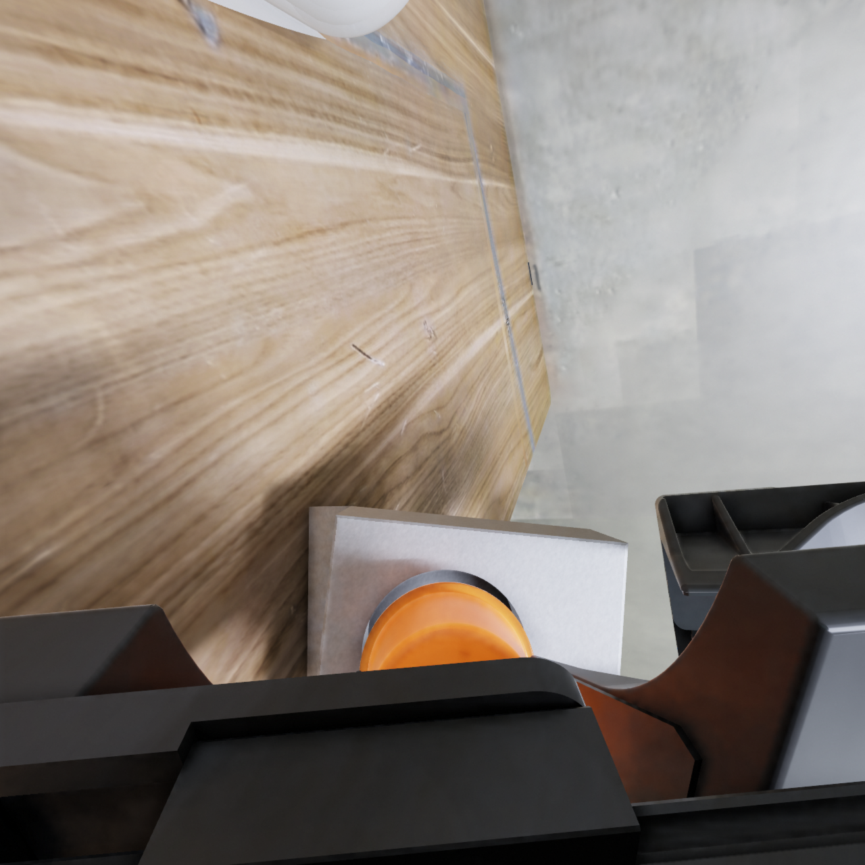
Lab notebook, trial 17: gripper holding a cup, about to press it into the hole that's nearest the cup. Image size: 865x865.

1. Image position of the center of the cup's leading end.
[447, 673]
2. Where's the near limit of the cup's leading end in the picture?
[434, 582]
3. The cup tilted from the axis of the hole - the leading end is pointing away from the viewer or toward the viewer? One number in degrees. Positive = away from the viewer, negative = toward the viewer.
7
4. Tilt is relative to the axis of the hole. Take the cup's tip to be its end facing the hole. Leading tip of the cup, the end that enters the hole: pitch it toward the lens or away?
Toward the lens
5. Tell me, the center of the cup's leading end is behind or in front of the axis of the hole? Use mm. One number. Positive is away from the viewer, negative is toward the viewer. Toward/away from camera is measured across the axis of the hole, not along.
0
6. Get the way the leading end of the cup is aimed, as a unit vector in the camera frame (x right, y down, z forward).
[-0.01, 0.20, 0.98]
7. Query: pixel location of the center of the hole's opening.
[445, 654]
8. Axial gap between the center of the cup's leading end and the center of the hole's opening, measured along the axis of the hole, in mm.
16 mm
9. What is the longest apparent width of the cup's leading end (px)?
191
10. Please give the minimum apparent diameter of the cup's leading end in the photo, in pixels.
175
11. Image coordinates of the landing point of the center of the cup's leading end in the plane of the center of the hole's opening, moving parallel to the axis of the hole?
[445, 653]
